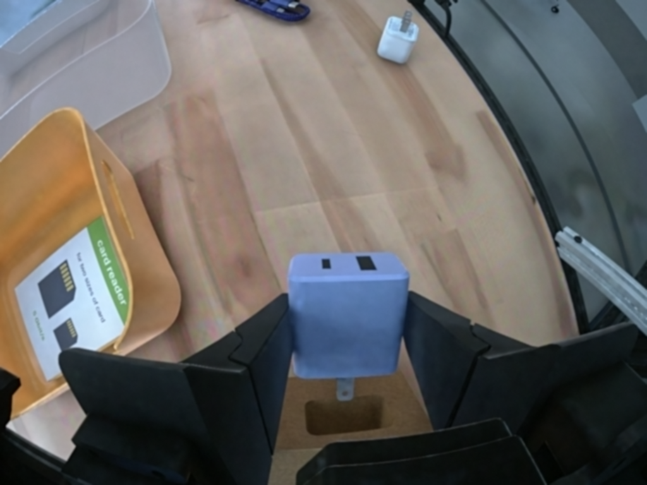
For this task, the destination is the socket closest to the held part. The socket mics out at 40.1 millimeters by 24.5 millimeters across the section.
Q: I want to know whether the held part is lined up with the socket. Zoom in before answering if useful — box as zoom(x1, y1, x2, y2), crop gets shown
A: zoom(160, 135, 510, 485)
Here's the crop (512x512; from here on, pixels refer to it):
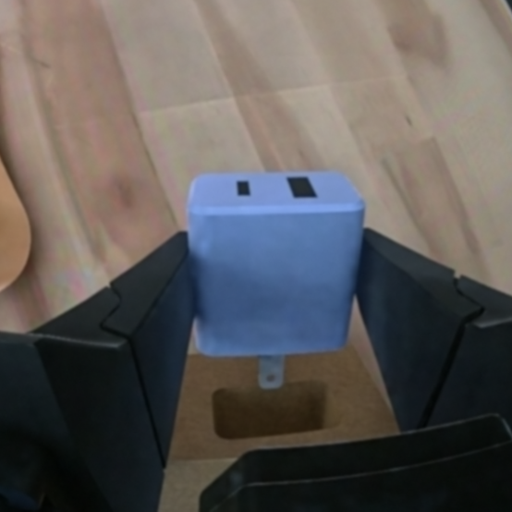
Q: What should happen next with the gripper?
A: Swing the held part's rear end 6 deg away from the viewer, pivoting on its leading end. Turn it 4 deg anticlockwise, as seen from its rear end. Move the held part 3 mm to the right and 6 mm away from the viewer. Then guide it straight in.
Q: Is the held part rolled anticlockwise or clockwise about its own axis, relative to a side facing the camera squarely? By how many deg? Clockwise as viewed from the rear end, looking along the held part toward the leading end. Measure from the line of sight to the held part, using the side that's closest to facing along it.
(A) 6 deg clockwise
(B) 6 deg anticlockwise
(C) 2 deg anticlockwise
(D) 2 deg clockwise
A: B
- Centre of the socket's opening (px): (275, 408)
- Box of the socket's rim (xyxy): [210, 378, 346, 440]
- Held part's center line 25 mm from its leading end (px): (271, 302)
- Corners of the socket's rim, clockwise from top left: (210, 388), (325, 378), (346, 425), (214, 440)
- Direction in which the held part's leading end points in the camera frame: [0.01, 0.95, 0.30]
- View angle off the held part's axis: 45 deg
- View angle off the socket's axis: 46 deg
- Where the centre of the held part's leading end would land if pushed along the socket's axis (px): (266, 420)
